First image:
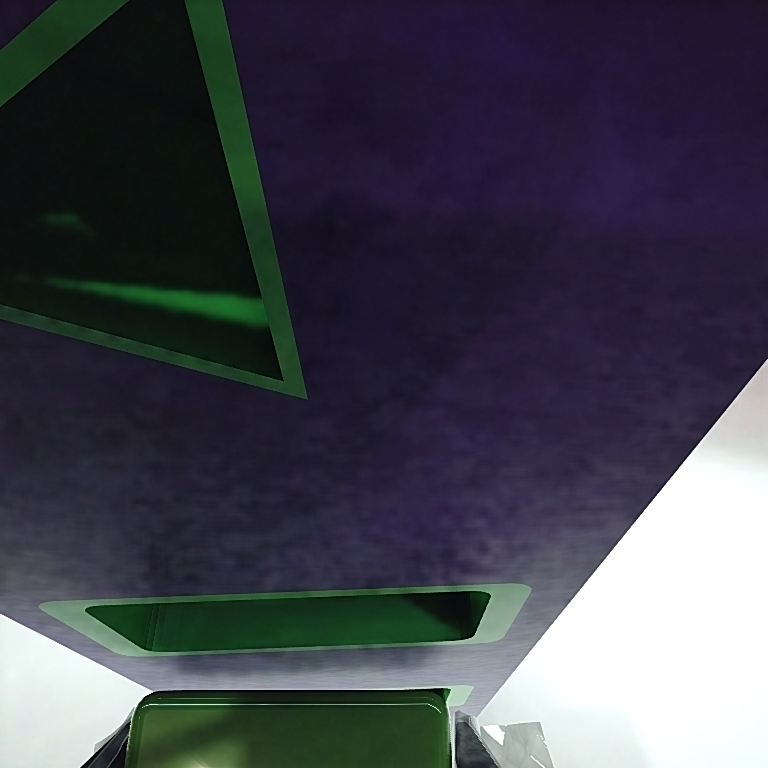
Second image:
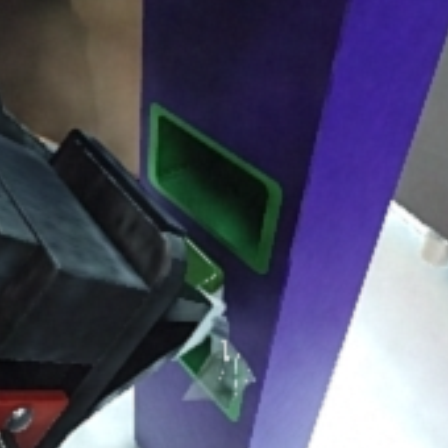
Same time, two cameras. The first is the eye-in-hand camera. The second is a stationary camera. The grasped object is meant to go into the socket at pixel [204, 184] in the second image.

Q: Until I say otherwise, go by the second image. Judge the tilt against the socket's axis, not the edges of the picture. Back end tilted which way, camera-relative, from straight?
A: Away from the camera.

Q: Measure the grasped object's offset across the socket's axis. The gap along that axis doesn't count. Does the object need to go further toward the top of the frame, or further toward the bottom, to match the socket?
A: Further toward the top

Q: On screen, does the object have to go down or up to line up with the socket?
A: Up

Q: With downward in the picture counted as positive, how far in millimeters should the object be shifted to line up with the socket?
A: -14.9 mm

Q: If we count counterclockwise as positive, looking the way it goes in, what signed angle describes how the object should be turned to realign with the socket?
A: 3°

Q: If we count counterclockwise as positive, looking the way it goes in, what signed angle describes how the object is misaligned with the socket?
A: -3°

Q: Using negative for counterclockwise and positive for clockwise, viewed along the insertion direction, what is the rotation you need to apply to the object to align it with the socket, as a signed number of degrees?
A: -3°

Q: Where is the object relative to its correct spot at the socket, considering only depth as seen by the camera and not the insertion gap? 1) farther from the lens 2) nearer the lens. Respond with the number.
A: 1

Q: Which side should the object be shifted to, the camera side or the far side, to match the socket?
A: The camera side, 18.3 mm.

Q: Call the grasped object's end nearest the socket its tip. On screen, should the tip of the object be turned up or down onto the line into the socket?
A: down
